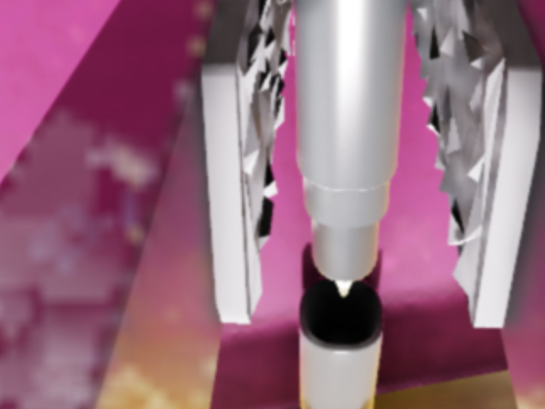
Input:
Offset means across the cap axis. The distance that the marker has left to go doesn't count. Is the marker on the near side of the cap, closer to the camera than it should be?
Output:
No

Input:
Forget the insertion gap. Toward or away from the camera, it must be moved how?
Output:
Toward the camera
